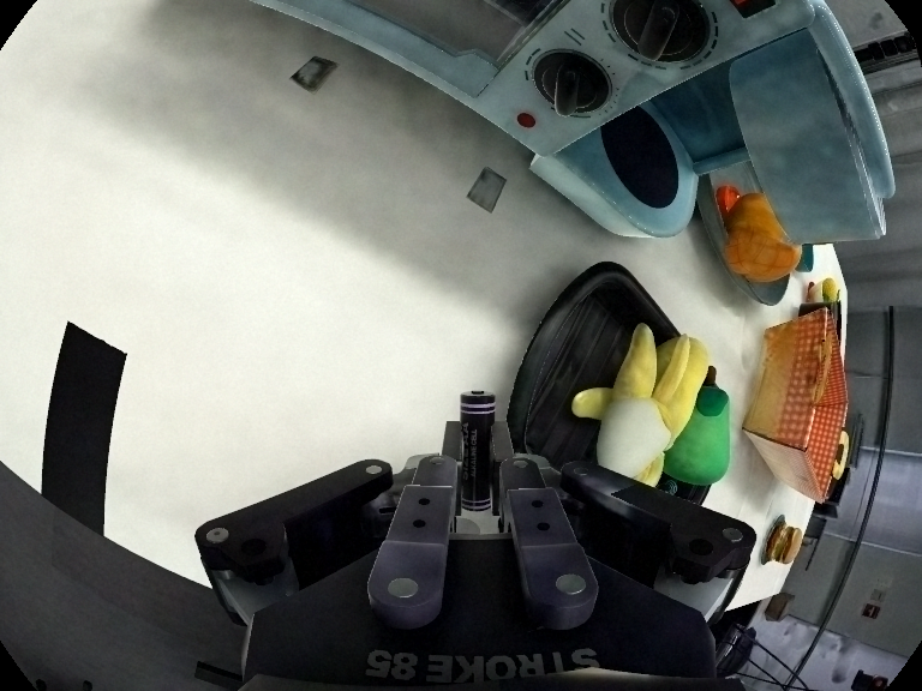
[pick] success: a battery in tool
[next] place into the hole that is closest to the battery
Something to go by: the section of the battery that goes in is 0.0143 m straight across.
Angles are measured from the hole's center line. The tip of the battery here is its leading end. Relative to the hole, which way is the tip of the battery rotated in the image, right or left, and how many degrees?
Right, 12 degrees

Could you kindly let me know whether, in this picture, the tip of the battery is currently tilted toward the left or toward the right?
The tip is tilted toward the right.

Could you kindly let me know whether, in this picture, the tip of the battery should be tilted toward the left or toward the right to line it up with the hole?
The tip should be tilted toward the left.

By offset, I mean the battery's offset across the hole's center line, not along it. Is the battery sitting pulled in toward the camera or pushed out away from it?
Pushed out away from the camera, 5.2 mm.

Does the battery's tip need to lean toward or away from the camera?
It needs to lean away from the camera.

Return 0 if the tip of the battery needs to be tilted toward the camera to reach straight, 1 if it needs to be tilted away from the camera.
1

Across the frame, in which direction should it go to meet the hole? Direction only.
left

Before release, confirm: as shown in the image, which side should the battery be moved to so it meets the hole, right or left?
Left

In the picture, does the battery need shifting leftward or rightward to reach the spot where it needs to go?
It needs shifting leftward.
